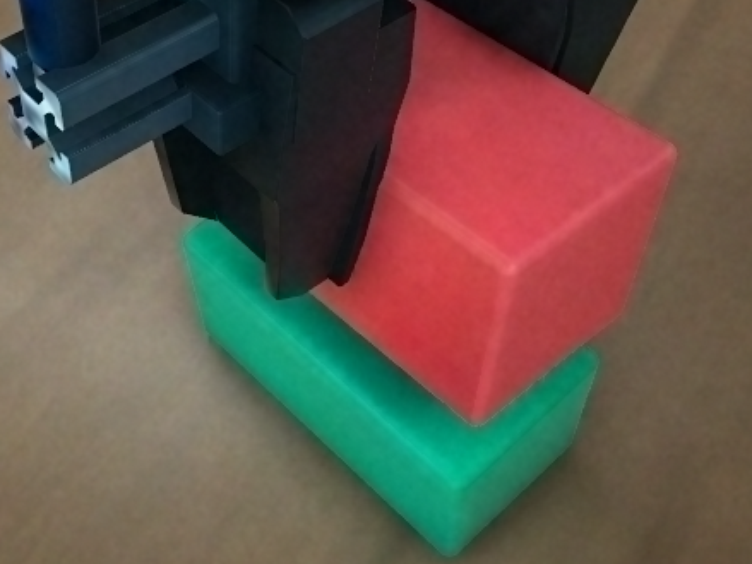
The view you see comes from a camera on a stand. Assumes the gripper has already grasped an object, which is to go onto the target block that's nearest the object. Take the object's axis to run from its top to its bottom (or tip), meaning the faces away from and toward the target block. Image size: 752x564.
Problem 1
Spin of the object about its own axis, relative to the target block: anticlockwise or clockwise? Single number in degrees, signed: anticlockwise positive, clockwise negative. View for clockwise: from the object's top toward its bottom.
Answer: -1
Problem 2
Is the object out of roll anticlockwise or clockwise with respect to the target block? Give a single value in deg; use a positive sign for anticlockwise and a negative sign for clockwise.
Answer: -1
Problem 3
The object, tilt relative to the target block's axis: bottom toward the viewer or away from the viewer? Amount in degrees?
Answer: toward, 9 deg
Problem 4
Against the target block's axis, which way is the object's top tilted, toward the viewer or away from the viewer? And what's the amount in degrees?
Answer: away, 9 deg
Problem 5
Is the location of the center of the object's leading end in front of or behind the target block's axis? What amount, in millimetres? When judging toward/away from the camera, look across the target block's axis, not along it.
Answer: behind, 0.2 mm
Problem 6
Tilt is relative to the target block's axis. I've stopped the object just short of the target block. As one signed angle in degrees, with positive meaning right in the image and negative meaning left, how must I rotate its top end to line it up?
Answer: -4°
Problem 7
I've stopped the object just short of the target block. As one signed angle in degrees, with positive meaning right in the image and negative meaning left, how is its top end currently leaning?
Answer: 4°
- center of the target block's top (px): [378, 292]
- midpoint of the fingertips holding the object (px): [374, 167]
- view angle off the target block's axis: 33 deg
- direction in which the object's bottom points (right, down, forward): [0.03, 0.64, 0.77]
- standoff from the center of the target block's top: 11.9 mm
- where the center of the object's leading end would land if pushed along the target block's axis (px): [384, 290]
